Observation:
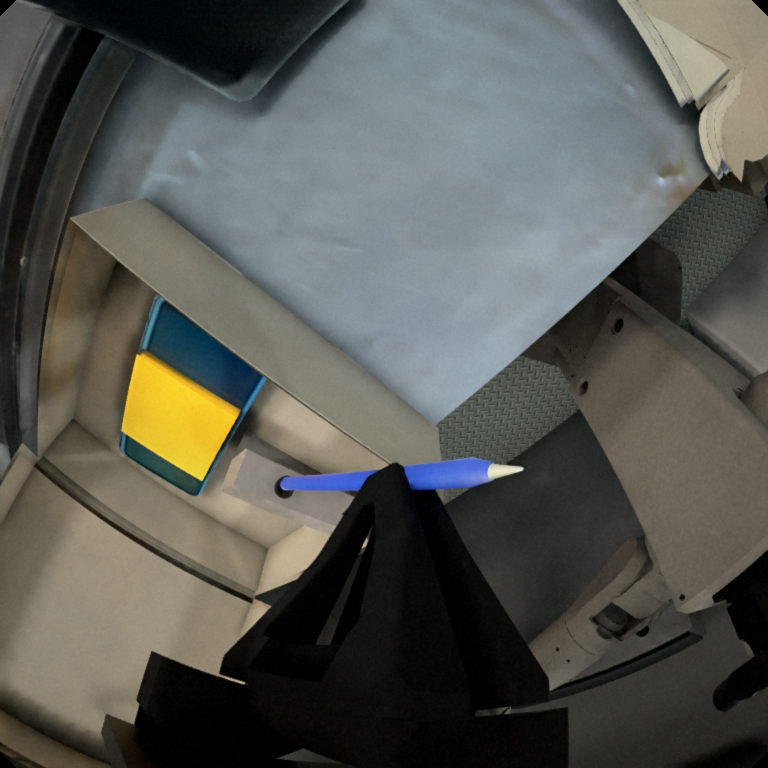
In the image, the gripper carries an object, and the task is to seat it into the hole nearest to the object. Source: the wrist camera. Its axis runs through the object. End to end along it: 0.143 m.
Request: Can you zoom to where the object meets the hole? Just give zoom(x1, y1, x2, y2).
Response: zoom(230, 440, 330, 540)
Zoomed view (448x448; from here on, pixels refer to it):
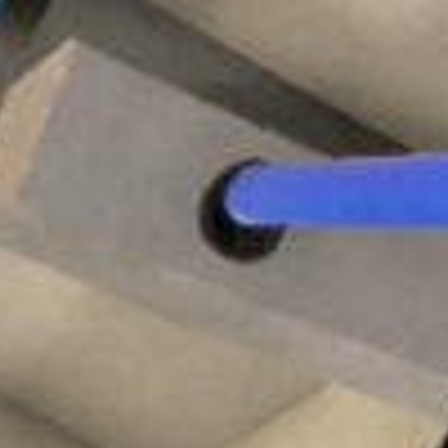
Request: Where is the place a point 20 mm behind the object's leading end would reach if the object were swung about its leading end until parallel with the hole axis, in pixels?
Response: (307, 172)
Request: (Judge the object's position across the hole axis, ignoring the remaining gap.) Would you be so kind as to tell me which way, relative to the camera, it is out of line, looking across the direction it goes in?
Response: Toward the camera
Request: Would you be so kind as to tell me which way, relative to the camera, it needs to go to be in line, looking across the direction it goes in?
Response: Away from the camera
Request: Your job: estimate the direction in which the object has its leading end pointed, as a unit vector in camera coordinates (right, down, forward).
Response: [-0.61, 0.24, 0.76]
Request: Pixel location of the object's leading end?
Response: (244, 194)
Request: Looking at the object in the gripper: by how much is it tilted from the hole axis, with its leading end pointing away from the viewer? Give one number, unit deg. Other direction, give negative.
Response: +1
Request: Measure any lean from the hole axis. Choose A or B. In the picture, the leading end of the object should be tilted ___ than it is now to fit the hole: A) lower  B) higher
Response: A
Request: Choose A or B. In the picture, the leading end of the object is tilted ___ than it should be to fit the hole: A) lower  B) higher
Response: B
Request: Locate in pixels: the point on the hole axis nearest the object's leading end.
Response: (275, 199)
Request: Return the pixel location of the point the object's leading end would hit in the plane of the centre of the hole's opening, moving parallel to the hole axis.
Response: (215, 204)
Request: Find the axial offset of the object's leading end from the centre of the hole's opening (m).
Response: 0.0103
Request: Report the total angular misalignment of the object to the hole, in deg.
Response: 7
